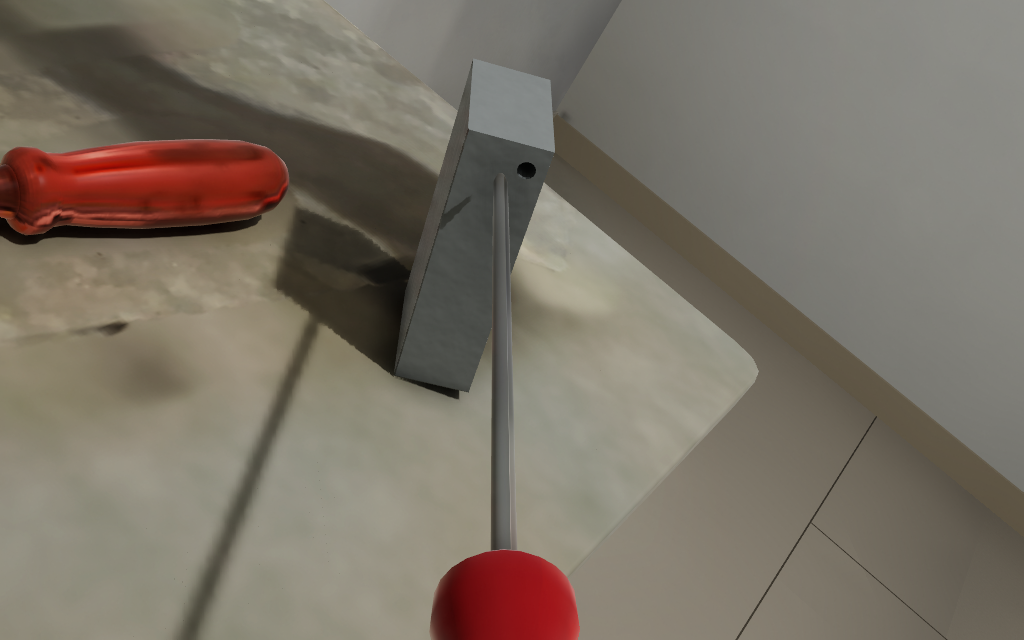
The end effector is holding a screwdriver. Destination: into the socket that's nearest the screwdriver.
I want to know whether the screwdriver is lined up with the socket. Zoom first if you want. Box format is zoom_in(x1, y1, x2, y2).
zoom_in(420, 140, 550, 270)
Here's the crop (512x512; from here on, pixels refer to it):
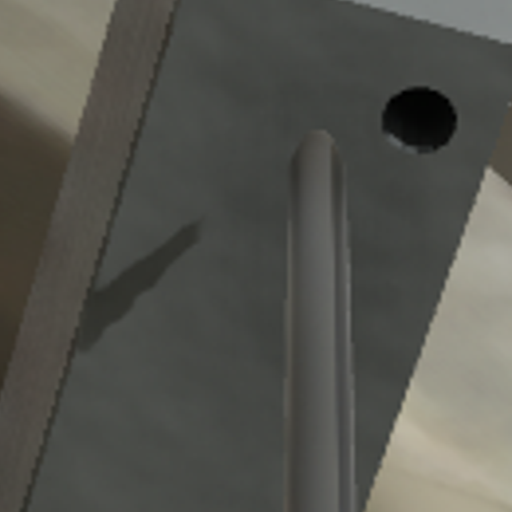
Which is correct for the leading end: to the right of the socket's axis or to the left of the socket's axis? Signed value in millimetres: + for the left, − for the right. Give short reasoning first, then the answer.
Leading end at (316, 136), socket at (419, 120)
Gap along the axis ≈ 3.1 mm
Pushed straight in, it lands at (317, 115)
Its miss has a component of 102.0 px to the left
Scale that way ≈ 14.02 px/mm
Offset = 102.0 / 14.02 = 7.3 mm
Answer: +7.3
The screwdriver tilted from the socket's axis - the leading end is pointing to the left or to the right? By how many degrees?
1° left
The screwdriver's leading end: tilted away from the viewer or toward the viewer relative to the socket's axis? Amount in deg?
7° away
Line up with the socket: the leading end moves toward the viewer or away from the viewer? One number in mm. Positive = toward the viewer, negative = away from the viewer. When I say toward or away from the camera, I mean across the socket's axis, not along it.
-0.5
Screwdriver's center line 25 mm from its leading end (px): (317, 277)
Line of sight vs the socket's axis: 29°
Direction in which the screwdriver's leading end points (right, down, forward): [-0.01, -0.49, 0.87]
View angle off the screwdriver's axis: 22°
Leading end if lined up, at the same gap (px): (419, 142)
